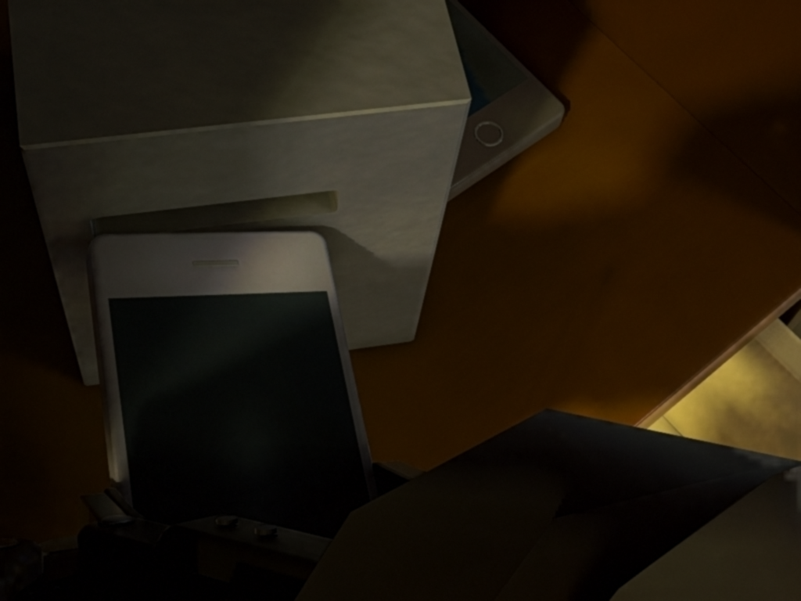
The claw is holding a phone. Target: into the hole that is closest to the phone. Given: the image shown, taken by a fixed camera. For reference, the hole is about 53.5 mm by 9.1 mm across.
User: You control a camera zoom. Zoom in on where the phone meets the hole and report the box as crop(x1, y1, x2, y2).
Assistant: crop(0, 131, 470, 601)
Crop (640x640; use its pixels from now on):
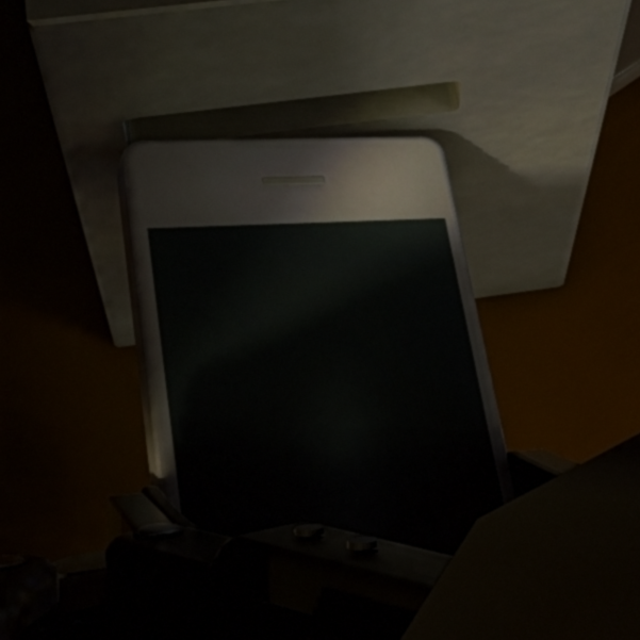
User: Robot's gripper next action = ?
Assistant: Roll the phone 13.2° counterclockwise, as seen from its rear end. Move the phone 3 mm right and 4 mm to the near side. Then guide it straight in.
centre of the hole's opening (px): [295, 114]
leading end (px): [283, 147]
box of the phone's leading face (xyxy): [120, 133, 438, 161]
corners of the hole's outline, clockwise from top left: [121, 119], [462, 80], [458, 110], [128, 149]
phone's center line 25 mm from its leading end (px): [305, 284]
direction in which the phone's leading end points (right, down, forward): [-0.21, -0.87, 0.45]
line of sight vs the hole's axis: 58.4°
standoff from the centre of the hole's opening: 3 mm
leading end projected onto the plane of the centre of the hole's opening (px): [280, 128]
